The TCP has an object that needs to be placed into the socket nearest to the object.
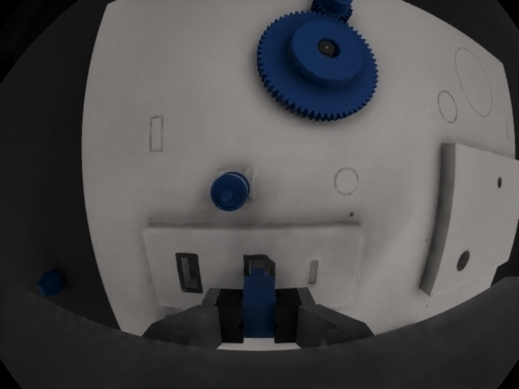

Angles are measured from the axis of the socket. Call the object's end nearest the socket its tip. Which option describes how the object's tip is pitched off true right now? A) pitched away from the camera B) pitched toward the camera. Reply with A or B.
B
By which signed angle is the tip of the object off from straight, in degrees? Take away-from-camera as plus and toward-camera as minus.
-4°
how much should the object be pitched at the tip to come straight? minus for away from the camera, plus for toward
-4°
